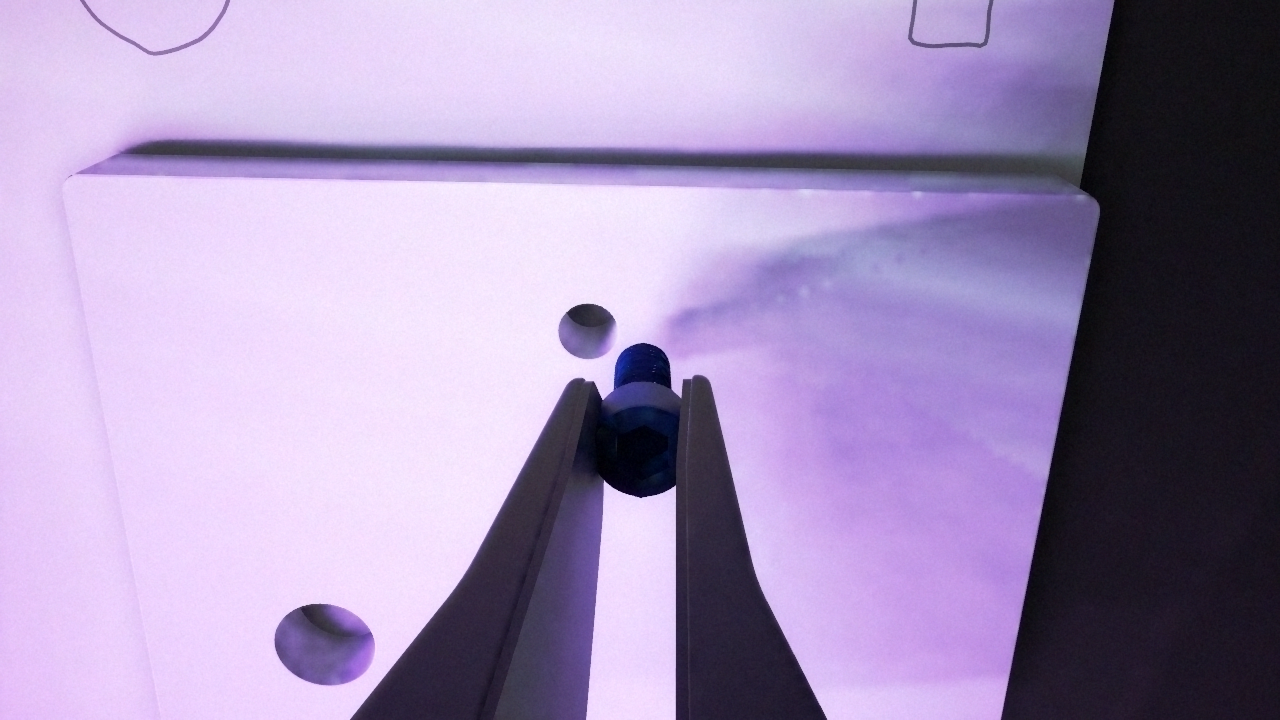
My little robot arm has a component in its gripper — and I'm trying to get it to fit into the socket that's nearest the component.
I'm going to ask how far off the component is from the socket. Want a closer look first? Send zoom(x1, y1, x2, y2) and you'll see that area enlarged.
zoom(530, 180, 800, 450)
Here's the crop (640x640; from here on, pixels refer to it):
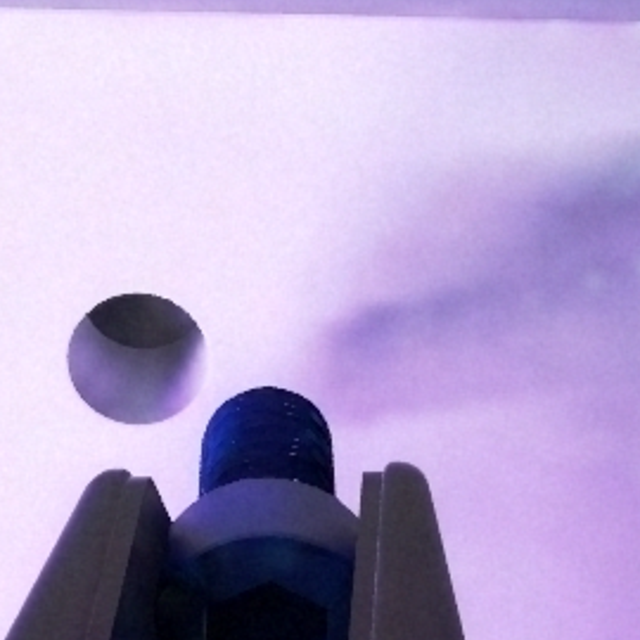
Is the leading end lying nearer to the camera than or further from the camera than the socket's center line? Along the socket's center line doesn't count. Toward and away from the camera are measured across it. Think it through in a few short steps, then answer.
Leading end at (266, 444), socket at (138, 360)
Gap along the axis ≈ 9.3 mm
Pushed straight in, it lands at (264, 388)
Its miss has a component of 25.8 px further from the camera
Scale that way ≈ 14.51 px/mm
Offset = 25.8 / 14.51 = 1.8 mm
Final answer: Further
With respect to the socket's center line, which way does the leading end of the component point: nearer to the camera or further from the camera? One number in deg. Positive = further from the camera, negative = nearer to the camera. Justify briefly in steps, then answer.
If it were straight, the component would be seen about 23° from end-on
It's seen about 22° from end-on
Its back end leans 23 - 22 = 1° nearer to the camera, so its leading end points further from the camera
Final answer: 1
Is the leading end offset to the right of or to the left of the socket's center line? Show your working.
Leading end at (266, 444), socket at (138, 360)
Gap along the axis ≈ 9.3 mm
Pushed straight in, it lands at (264, 388)
Its miss has a component of 126.3 px to the right
Scale that way ≈ 15.58 px/mm
Offset = 126.3 / 15.58 = 8.1 mm
Final answer: Right
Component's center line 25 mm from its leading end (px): (267, 622)
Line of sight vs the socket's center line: 21°
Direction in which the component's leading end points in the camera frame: [0.00, -0.36, 0.93]
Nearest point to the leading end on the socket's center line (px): (133, 414)
